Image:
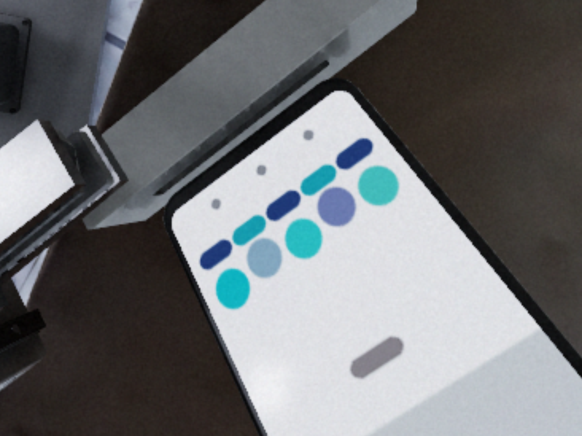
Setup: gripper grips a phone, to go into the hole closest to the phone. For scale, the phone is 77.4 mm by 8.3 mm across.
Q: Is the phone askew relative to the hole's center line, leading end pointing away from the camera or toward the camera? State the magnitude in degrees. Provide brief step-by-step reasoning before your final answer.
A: If it were straight, the phone would be seen about 78° from end-on
It's seen about 65° from end-on
Its back end leans 78 - 65 = 13° toward the camera, so its leading end points away from the camera
So: Away, 13 deg
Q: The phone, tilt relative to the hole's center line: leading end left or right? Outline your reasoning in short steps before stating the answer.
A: Leading end at [248, 141]
50 mm back along its center line: [335, 282]
If it were straight, that would be at [344, 278]
The difference has a component of 9.1 px left
At about 3.48 px/mm, that's 9.1 / 3.48 = 2.6 mm
Its back end leans asin(2.6 / 50) = 3° that way, so its leading end points right
So: Right
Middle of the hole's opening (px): [239, 130]
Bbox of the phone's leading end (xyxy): [163, 73, 335, 203]
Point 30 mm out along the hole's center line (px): [290, 202]
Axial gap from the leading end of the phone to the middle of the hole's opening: 7.3 mm
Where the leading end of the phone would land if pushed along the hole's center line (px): [235, 124]
